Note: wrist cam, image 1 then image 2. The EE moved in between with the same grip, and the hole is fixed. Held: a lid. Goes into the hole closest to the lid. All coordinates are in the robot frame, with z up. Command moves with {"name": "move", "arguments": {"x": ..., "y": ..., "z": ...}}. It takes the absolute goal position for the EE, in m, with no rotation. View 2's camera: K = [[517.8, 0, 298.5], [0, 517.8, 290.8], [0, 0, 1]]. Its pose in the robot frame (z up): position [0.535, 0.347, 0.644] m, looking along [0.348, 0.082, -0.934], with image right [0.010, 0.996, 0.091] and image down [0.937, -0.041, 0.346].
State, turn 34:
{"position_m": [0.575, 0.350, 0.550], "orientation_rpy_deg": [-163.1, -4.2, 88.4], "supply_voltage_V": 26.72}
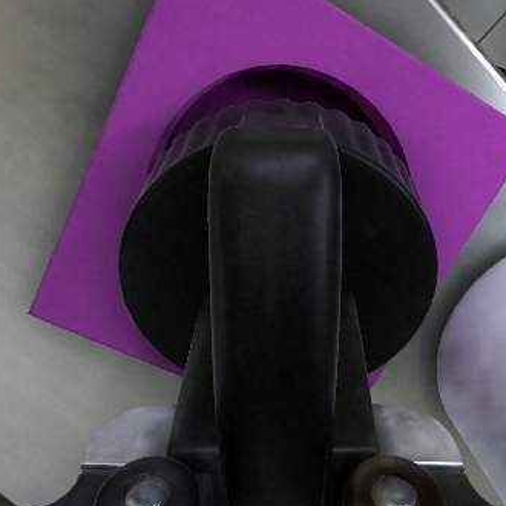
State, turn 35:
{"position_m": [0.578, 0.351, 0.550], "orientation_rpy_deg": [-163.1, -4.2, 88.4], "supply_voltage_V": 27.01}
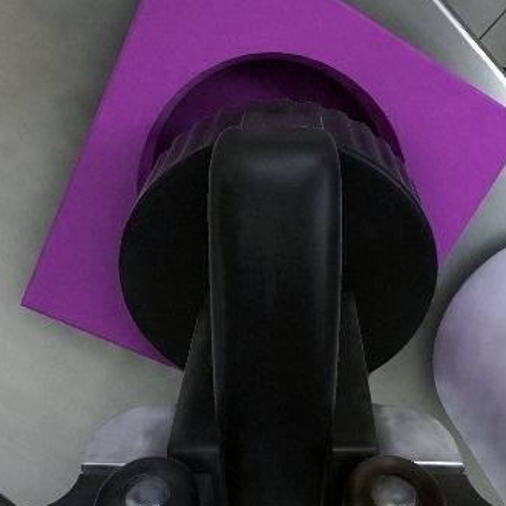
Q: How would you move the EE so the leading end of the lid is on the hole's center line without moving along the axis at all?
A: {"name": "move", "arguments": {"x": 0.570, "y": 0.350, "z": 0.550}}
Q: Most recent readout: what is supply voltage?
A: 27.01 V
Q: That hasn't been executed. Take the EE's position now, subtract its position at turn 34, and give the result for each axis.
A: [0.003, 0.001, 0.000]
